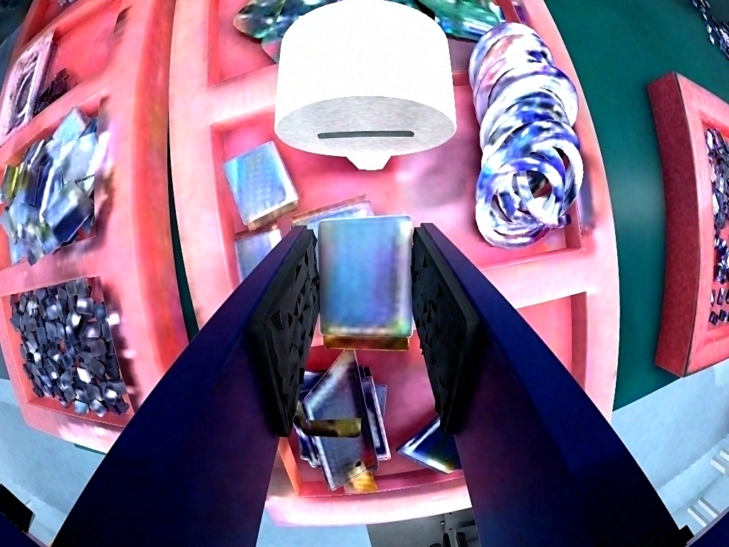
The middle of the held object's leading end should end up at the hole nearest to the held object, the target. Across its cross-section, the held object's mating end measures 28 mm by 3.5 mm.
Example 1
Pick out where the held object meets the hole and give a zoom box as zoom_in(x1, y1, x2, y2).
zoom_in(140, 60, 500, 420)
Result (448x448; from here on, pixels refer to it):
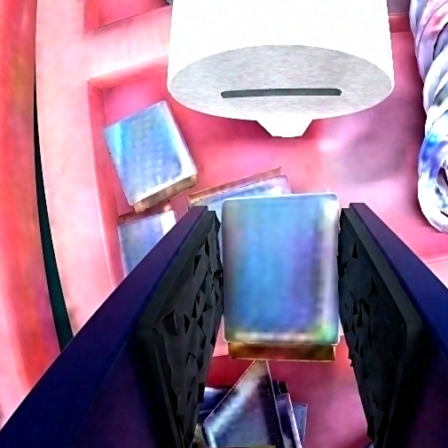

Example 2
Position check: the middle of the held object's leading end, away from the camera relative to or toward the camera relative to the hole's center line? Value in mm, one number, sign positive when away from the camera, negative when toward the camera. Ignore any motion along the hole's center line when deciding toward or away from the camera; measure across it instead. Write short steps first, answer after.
Leading end at (280, 192), hole at (280, 92)
Gap along the axis ≈ 25.8 mm
Pushed straight in, it lands at (279, 88)
Its miss has a component of 4.0 px toward the camera
Scale that way ≈ 1.35 px/mm
Offset = 4.0 / 1.35 = 3.0 mm
=> -3.0

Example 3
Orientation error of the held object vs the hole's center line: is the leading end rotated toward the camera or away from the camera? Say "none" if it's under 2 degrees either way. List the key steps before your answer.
If it were straight, the held object would be seen about 85° from end-on
It's seen about 85° from end-on
Its rear end leans 85 - 85 = 0°
=> none

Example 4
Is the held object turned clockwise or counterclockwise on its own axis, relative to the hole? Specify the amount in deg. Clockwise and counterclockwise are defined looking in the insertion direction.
Clockwise, 1 degree

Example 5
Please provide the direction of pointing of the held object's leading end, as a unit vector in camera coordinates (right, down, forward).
[-0.01, -1.00, -0.09]

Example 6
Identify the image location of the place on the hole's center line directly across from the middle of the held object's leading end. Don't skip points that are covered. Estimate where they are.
(281, 193)

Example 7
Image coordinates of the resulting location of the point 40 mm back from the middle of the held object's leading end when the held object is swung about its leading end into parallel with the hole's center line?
(282, 358)
